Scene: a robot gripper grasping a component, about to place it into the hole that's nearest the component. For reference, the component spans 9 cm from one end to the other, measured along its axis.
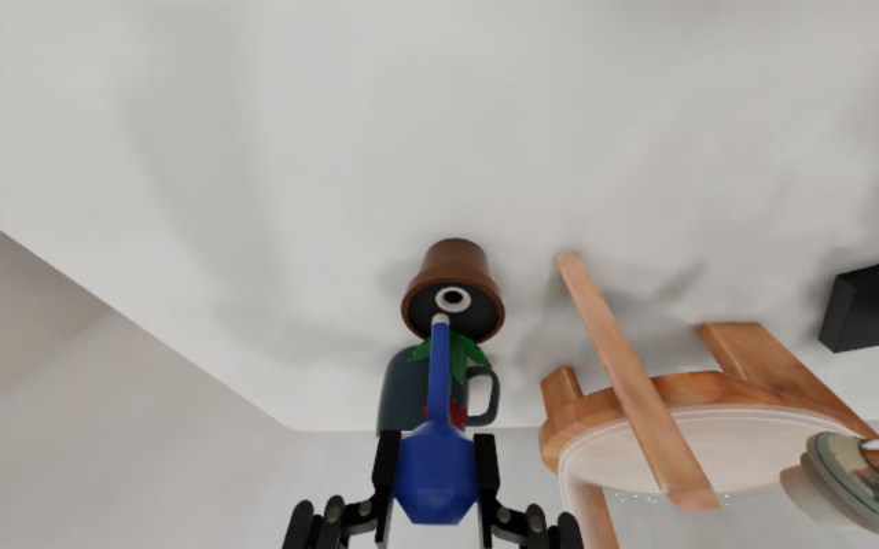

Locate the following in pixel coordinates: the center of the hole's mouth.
(453, 300)
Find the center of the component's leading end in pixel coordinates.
(440, 317)
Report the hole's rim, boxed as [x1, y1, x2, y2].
[441, 291, 465, 308]
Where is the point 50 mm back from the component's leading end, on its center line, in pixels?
(438, 406)
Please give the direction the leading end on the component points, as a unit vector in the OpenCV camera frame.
[0.03, -0.70, 0.71]
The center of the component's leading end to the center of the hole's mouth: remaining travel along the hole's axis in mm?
14.7 mm
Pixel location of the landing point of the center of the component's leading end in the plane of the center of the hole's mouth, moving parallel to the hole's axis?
(442, 300)
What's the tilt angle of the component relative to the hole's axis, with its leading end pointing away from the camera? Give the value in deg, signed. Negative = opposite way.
-5
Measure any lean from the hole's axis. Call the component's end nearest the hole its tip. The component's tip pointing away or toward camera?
toward
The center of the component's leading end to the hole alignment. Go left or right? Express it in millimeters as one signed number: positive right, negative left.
6.4
